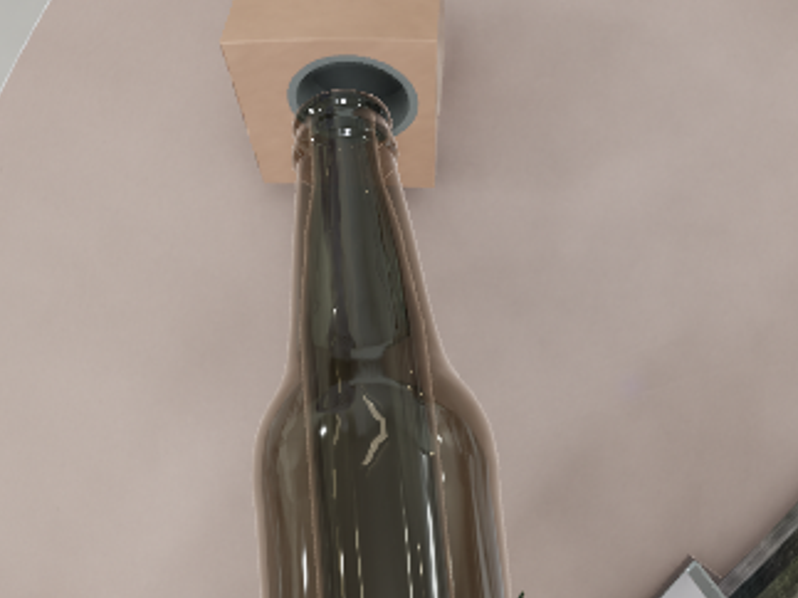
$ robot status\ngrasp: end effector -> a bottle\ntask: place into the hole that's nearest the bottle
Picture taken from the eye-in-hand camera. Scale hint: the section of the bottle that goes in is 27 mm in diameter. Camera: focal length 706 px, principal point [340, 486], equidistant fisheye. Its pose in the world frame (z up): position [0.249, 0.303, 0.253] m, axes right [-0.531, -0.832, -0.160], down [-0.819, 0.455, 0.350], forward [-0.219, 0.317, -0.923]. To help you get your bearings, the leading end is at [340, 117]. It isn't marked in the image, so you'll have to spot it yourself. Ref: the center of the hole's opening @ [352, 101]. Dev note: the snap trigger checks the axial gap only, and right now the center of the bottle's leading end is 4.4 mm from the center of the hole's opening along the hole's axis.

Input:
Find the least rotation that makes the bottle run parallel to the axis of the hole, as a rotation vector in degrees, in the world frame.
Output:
[-3, 7, -9]
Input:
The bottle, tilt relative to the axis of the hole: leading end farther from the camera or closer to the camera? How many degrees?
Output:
2° closer
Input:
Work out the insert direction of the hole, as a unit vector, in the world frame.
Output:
[0.68, -0.46, -0.57]
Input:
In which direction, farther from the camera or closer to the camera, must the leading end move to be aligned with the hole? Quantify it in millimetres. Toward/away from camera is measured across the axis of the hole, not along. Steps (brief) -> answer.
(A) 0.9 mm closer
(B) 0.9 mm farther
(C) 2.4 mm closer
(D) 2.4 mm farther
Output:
Leading end at [340, 117], hole at [352, 101]
Gap along the axis ≈ 4.4 mm
Pushed straight in, it lands at [342, 106]
Its miss has a component of 6.0 px farther from the camera
Scale that way ≈ 2.52 px/mm
Offset = 6.0 / 2.52 = 2.4 mm
Final answer: C
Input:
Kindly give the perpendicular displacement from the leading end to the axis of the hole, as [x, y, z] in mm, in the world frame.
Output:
[-0.7, -2.9, 1.5]
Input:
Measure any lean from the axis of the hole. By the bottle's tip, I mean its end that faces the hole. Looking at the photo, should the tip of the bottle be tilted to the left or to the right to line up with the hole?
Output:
To the right.
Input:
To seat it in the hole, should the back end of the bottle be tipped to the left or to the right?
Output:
left
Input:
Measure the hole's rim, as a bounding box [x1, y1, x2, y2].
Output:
[296, 61, 409, 137]
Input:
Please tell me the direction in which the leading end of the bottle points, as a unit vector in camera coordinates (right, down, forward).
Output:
[-0.08, -0.98, 0.18]
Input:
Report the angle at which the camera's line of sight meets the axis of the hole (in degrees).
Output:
46
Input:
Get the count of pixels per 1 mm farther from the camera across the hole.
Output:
2.5
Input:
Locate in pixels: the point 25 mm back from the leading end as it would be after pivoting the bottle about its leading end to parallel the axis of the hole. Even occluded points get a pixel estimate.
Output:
[329, 190]
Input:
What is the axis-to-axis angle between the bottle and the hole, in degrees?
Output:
11
